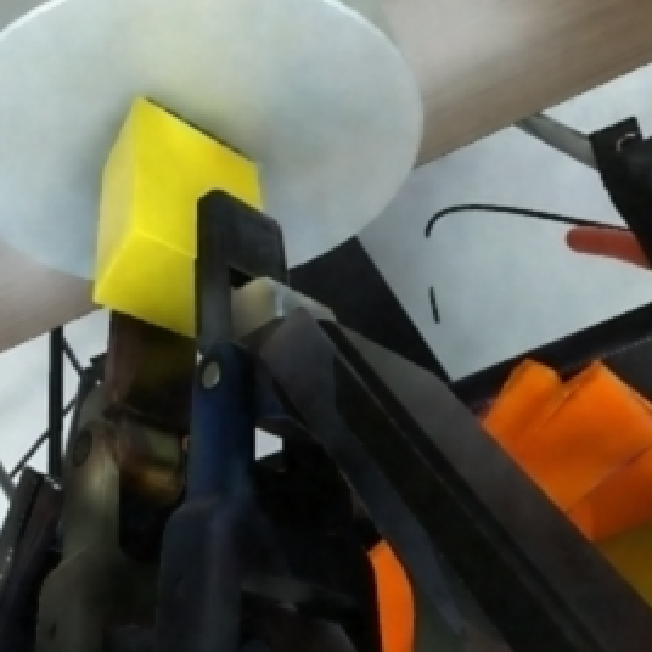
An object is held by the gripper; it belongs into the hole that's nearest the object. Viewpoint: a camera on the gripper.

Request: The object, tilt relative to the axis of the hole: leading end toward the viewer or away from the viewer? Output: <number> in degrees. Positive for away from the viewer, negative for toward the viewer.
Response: 1
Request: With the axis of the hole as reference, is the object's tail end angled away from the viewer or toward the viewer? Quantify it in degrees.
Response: toward, 1°
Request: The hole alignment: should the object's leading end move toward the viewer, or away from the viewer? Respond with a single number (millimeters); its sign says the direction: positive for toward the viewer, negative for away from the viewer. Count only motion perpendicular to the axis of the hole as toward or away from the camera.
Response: -3.9
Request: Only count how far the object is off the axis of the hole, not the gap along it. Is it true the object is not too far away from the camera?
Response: Yes
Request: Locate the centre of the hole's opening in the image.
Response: (185, 169)
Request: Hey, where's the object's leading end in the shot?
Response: (179, 167)
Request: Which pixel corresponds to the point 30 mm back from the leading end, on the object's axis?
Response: (182, 266)
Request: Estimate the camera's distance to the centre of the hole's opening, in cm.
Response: 17.8 cm
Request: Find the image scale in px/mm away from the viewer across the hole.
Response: 2.4
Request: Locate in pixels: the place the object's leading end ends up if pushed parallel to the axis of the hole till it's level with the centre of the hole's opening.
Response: (179, 160)
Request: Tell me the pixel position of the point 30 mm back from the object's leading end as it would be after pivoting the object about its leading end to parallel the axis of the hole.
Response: (185, 268)
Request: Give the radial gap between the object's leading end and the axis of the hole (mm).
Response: 4.2 mm
